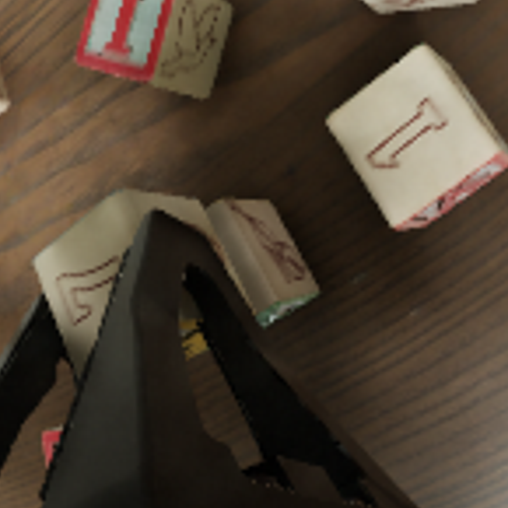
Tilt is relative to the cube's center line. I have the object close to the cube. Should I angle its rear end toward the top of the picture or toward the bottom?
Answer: Bottom

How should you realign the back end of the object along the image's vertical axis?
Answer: Tilt it down

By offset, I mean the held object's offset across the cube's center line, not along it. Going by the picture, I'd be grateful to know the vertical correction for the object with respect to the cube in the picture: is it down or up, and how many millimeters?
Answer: Up, 1.6 mm

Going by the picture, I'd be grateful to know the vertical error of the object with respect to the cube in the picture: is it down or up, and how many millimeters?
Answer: Down, 1.6 mm

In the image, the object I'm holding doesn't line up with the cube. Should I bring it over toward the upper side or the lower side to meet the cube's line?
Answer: upper

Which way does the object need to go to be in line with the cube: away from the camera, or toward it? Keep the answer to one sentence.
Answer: It needs to go away from the camera.

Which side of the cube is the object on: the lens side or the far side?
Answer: the lens side
